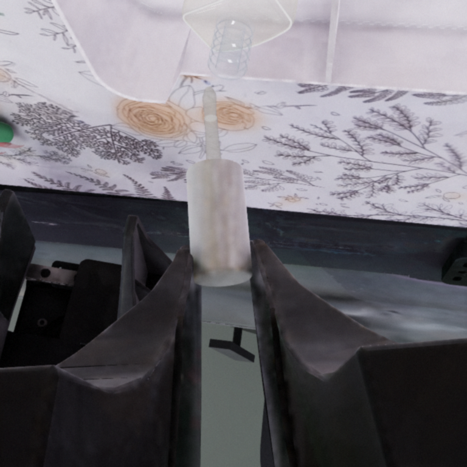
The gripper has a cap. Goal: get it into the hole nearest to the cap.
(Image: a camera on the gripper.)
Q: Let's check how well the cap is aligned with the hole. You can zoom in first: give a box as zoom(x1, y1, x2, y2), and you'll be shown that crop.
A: zoom(120, 40, 280, 200)
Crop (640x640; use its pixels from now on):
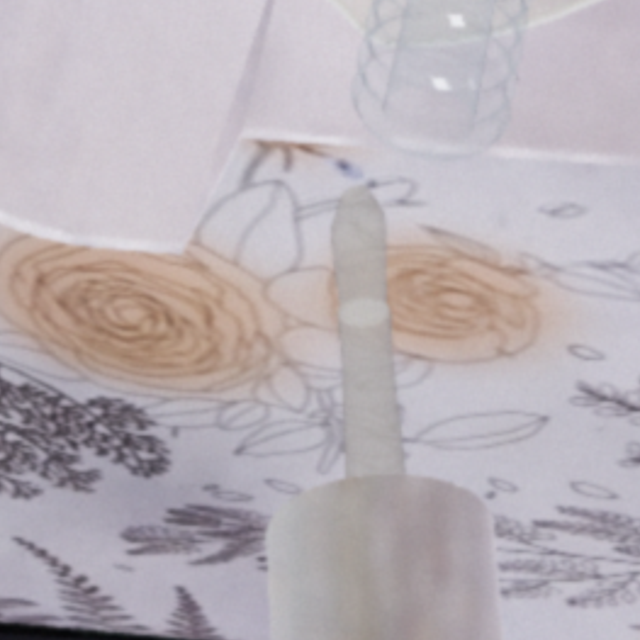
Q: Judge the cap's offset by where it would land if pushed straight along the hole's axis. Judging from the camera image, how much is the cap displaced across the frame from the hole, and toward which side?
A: 4.0 mm toward the left
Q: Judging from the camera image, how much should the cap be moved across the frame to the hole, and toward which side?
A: 4.0 mm toward the right
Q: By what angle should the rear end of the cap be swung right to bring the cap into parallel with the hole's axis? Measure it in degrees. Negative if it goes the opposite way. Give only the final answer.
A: -13
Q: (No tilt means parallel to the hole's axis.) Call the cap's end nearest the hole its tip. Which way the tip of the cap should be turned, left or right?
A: It should be turned to the right.
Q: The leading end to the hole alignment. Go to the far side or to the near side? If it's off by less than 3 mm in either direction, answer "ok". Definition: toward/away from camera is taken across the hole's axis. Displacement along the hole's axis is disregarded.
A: Near side
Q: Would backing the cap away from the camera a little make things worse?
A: Yes
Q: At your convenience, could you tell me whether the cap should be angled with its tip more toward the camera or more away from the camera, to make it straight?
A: Toward
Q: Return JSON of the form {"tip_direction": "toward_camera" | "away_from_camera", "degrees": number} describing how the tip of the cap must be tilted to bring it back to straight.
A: {"tip_direction": "toward_camera", "degrees": 3}
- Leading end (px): (355, 194)
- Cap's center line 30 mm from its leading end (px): (382, 567)
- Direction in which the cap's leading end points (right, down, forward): [-0.08, -0.93, 0.35]
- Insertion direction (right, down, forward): [0.16, -0.93, 0.33]
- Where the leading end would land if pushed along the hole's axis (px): (365, 144)
